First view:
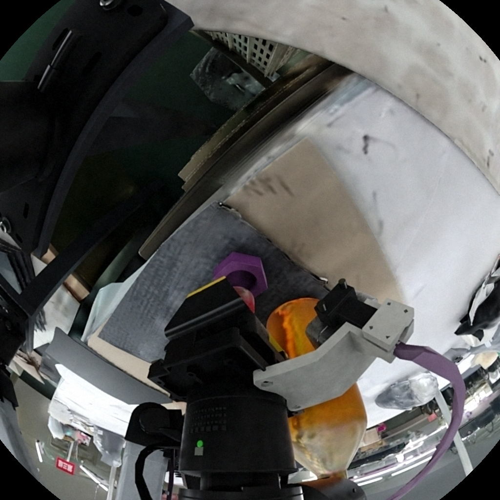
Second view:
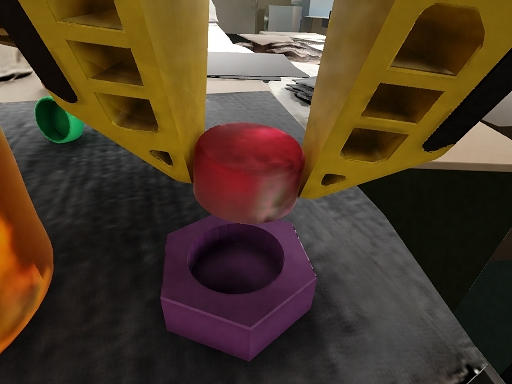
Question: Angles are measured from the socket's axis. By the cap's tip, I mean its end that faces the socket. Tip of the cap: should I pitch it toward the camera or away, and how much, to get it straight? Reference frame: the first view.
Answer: Toward, 6°

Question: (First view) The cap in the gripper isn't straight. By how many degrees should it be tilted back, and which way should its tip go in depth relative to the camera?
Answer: 6°, tip toward the camera

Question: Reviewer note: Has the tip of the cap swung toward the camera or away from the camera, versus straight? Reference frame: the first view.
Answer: The tip has swung 6° away from the camera.

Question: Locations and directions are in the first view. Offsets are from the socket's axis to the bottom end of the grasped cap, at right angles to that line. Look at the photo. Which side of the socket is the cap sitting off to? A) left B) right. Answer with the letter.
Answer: A
